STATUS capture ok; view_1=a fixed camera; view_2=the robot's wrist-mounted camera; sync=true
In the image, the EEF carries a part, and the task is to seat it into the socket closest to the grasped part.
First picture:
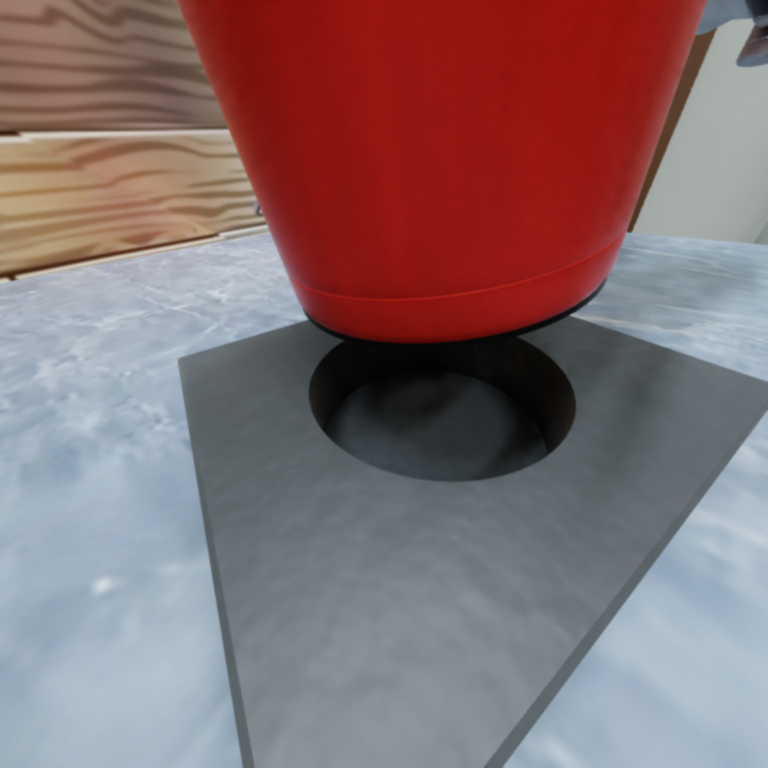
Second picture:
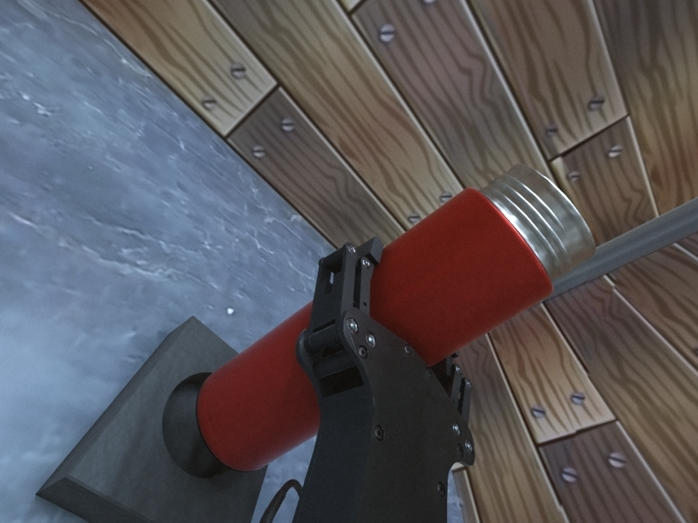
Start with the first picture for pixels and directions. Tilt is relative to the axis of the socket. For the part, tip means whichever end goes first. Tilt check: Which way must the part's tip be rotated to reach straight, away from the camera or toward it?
The tip must be rotated 6° toward the camera.
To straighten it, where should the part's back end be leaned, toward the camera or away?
It should be leaned away from the camera.
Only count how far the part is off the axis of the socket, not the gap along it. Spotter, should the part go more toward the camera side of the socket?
Yes
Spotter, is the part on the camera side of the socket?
No
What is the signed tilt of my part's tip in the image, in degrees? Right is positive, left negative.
6°
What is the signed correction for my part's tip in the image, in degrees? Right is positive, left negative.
-6°
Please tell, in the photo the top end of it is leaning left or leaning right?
left
